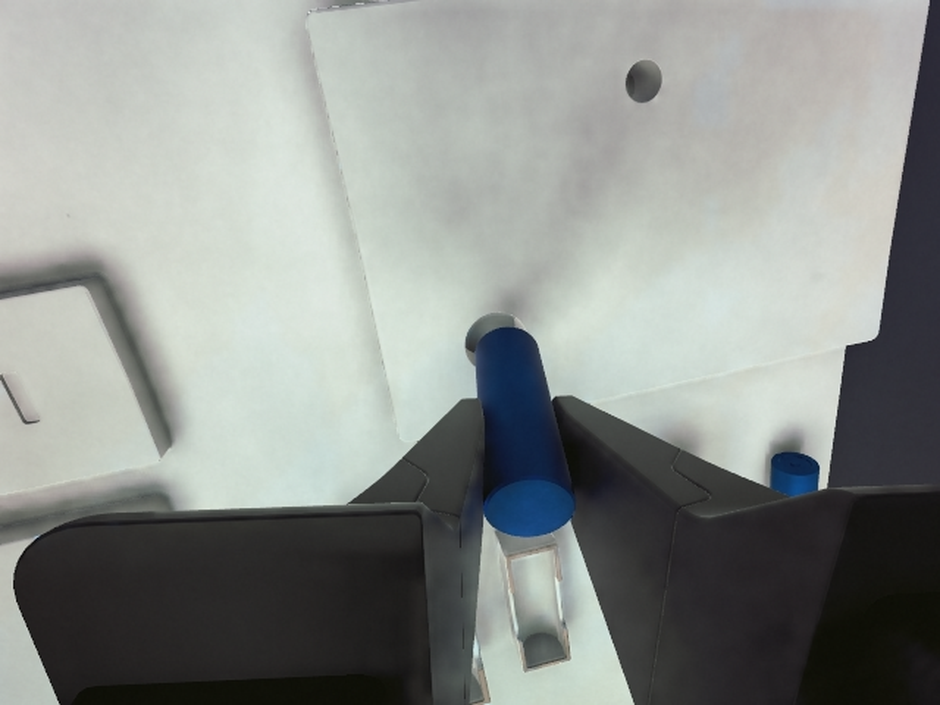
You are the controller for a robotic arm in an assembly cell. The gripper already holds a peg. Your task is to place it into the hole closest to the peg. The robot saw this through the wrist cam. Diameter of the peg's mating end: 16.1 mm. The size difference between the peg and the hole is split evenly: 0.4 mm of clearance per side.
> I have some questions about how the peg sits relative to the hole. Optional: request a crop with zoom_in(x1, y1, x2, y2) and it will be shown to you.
zoom_in(340, 220, 640, 520)
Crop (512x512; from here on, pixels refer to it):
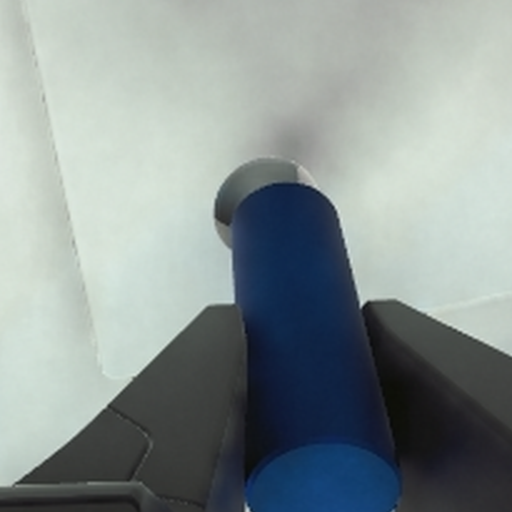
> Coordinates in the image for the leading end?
(284, 226)
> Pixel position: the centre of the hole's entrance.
(267, 209)
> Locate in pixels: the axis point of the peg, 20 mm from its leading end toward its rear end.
(298, 312)
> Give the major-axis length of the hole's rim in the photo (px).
108
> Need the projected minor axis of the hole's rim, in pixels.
98
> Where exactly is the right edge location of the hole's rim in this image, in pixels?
(319, 206)
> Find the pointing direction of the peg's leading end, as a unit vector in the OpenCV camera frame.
[-0.02, -0.54, 0.84]
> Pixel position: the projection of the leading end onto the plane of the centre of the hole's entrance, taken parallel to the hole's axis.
(266, 199)
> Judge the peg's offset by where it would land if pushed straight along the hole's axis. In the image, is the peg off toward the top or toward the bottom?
Top
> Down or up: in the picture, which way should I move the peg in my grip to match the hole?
down
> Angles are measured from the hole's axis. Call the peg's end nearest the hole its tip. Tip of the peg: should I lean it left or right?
Left.
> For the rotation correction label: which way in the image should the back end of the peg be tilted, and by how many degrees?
Right, 8°
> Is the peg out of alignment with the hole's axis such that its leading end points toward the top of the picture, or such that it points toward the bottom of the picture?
Up
